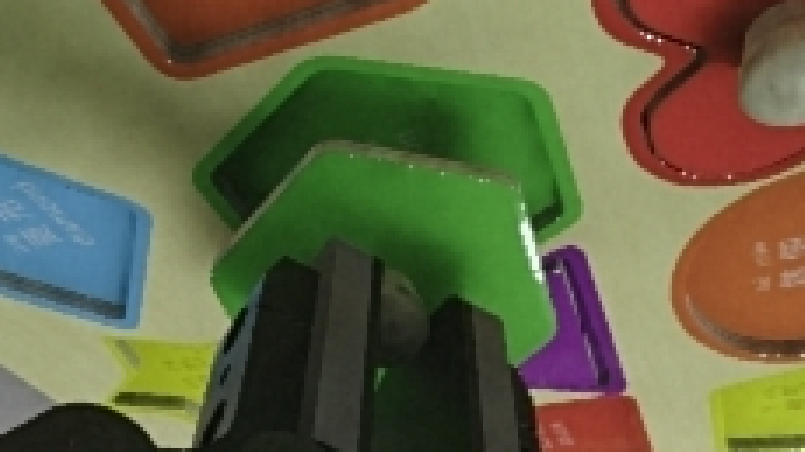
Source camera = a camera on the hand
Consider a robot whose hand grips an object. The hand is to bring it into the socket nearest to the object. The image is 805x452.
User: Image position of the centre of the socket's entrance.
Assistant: (389, 196)

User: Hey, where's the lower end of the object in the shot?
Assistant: (385, 289)

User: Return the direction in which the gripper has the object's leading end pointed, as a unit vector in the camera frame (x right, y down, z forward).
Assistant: [0.06, -0.66, 0.75]

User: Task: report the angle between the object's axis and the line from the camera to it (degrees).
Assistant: 36.2

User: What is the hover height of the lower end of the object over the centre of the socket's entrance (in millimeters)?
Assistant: 13.8

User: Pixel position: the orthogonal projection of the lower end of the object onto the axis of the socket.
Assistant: (389, 275)

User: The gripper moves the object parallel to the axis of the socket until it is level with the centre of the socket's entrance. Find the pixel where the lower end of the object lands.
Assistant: (385, 211)

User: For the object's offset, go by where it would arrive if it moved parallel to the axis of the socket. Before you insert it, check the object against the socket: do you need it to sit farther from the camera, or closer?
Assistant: Closer

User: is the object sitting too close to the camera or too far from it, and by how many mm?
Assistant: too far from the camera, 3.6 mm

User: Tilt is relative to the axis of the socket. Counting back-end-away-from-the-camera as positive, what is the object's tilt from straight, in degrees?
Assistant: -21.4 degrees

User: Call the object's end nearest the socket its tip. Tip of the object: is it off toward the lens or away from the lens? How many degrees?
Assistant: Away from the lens, 21.4°

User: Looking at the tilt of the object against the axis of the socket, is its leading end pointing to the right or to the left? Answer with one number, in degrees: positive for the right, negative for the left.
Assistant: -0.2
